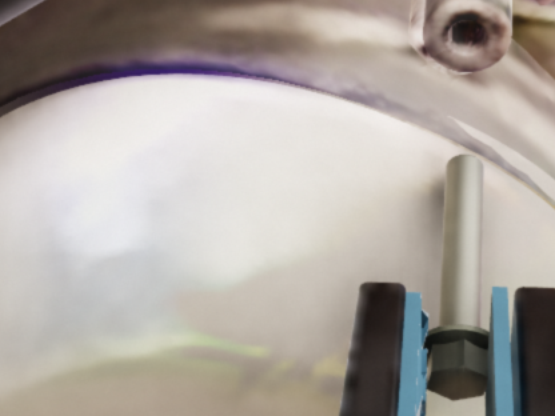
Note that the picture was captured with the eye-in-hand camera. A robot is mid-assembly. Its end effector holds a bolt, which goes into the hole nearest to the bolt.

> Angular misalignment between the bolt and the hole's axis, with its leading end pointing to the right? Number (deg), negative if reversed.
-2

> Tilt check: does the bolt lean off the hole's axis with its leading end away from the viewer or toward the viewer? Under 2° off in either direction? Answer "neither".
Toward

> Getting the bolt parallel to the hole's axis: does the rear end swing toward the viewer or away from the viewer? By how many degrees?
Toward, 7°

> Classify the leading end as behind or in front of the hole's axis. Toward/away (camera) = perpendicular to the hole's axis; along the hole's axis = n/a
Behind

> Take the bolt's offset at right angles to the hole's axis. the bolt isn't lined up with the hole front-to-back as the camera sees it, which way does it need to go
forward, toward the camera
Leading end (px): [465, 164]
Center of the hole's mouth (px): [466, 37]
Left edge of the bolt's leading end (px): [445, 163]
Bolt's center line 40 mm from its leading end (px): [457, 386]
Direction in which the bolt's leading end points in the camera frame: [0.02, -0.77, 0.63]
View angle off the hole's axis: 35°
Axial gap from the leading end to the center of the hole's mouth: 2.20 cm
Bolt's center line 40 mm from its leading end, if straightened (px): [450, 365]
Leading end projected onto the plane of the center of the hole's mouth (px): [471, 79]
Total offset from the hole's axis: 0.86 cm
